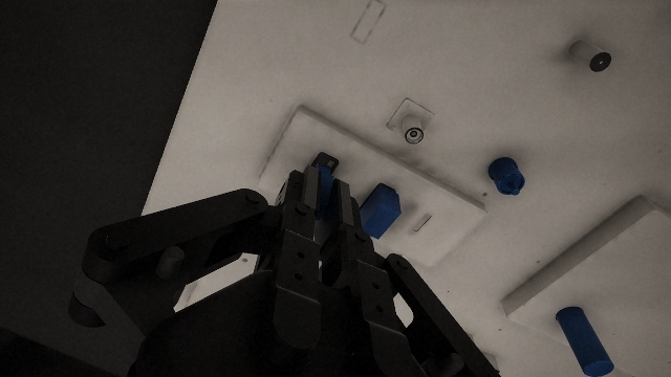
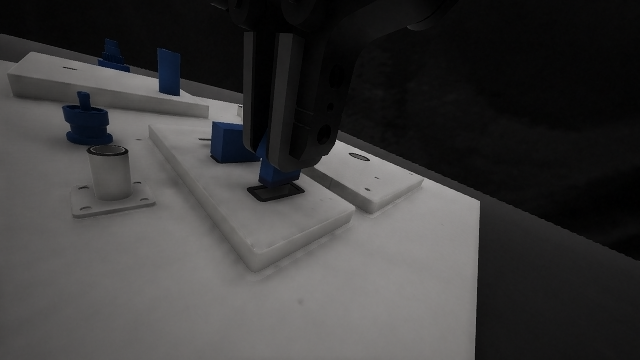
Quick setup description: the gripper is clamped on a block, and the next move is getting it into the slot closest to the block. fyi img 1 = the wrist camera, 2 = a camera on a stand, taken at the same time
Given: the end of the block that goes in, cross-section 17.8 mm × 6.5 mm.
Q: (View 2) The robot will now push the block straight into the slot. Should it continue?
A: Not yet. Twist the block 10 degrees clockwise, as seen from its back end. Then guide it straight in.
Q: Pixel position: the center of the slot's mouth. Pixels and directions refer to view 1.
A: [319, 172]
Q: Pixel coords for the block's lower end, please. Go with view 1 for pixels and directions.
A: [319, 178]
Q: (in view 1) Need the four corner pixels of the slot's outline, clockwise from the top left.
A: [322, 155], [335, 162], [316, 189], [304, 182]
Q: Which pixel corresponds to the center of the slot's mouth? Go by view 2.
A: [277, 190]
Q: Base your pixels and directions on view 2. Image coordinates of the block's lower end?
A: [280, 180]
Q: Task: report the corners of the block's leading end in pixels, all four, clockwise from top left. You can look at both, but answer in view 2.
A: [257, 181], [288, 174], [298, 179], [269, 188]
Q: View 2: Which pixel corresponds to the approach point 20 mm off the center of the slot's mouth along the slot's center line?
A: [287, 144]
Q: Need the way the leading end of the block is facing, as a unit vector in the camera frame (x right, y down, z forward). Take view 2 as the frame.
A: [-0.26, 0.90, 0.36]
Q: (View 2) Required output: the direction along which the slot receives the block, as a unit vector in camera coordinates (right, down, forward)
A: [-0.27, 0.89, 0.37]
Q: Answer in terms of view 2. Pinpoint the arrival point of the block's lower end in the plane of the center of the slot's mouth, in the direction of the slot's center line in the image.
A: [278, 189]
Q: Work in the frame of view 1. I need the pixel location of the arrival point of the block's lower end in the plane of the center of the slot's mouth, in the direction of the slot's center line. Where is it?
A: [319, 173]
